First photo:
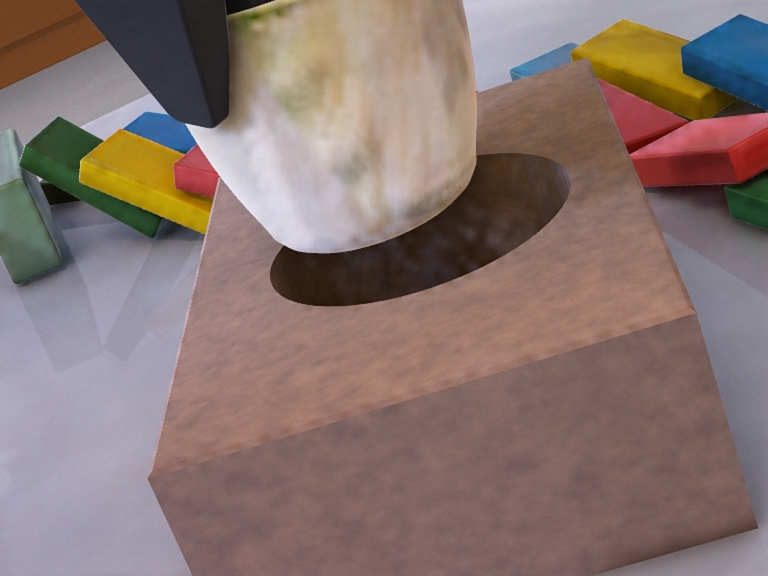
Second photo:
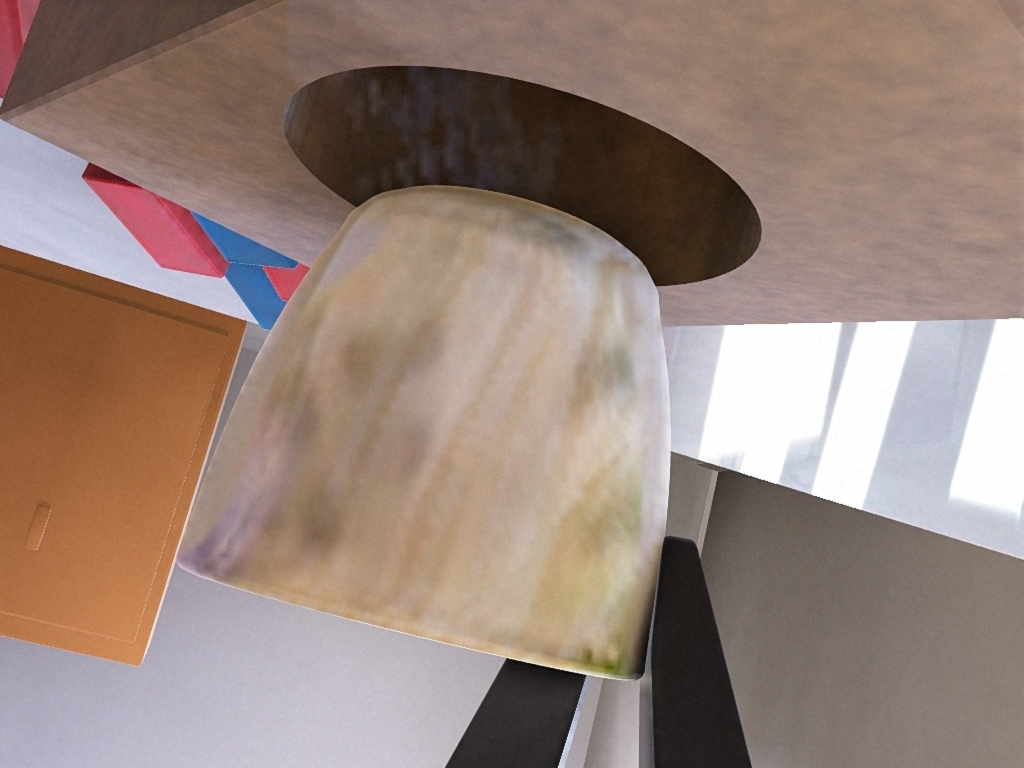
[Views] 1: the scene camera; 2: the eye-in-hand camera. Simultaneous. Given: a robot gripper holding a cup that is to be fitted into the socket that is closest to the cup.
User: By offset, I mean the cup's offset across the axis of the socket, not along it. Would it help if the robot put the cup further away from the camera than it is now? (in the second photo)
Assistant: No
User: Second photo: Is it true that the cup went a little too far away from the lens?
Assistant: Yes
